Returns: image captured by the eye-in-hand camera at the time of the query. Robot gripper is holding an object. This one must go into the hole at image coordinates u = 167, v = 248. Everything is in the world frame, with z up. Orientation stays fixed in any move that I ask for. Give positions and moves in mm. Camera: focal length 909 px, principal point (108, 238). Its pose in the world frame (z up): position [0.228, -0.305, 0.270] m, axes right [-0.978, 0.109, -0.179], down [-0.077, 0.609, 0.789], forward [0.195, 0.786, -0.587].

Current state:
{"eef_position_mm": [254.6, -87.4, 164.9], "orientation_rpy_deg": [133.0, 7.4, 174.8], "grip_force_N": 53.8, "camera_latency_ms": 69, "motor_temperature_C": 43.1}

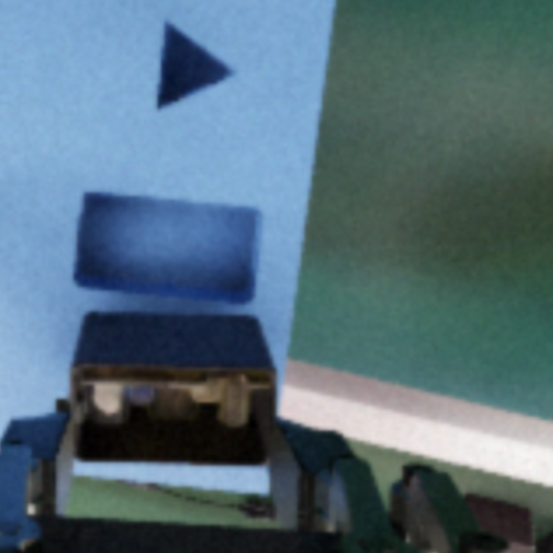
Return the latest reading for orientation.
[133.0, 7.4, 174.8]
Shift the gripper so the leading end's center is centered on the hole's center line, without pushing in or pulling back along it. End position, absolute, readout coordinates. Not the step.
[256.7, -110.1, 145.2]
